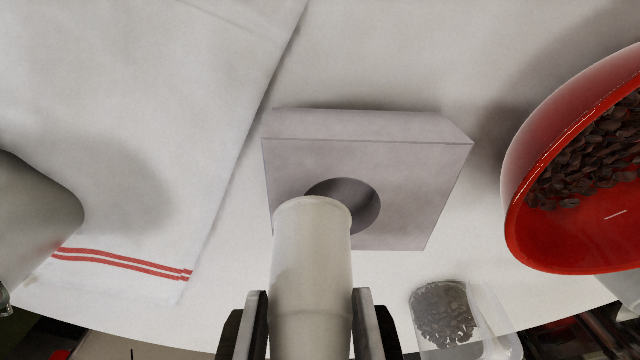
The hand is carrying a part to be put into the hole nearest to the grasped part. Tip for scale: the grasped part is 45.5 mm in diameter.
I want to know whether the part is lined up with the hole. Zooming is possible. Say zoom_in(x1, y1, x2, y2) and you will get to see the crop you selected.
zoom_in(180, 70, 470, 360)
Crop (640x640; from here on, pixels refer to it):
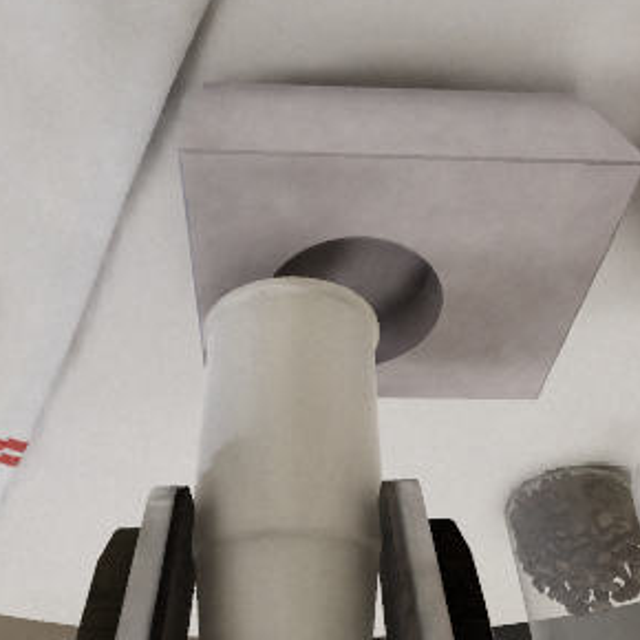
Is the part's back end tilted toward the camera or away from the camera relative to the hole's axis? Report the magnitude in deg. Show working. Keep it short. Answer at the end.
If it were straight, the part would be seen about 47° from end-on
It's seen about 55° from end-on
Its back end leans 55 - 47 = 8° away from the camera, so its leading end points toward the camera
Final answer: 8° away
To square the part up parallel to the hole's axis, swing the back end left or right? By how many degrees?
0°
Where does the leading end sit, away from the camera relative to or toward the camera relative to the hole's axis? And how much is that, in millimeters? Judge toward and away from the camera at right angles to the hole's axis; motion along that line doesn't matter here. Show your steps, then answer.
Leading end at [291, 333], hole at [352, 309]
Gap along the axis ≈ 9.0 mm
Pushed straight in, it lands at [292, 309]
Its miss has a component of 2.8 px toward the camera
Scale that way ≈ 2.62 px/mm
Offset = 2.8 / 2.62 = 1.1 mm
Final answer: 1.1 mm toward
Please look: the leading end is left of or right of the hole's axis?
Left
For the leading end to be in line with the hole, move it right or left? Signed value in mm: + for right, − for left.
16.8
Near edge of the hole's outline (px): [352, 236]
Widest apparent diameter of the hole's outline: 180 px
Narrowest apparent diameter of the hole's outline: 130 px
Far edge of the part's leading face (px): [297, 378]
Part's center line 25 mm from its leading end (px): [292, 423]
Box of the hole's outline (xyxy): [263, 236, 442, 368]
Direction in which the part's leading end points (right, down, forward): [-0.03, -0.71, 0.70]
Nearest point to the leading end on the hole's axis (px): [355, 333]
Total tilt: 8°
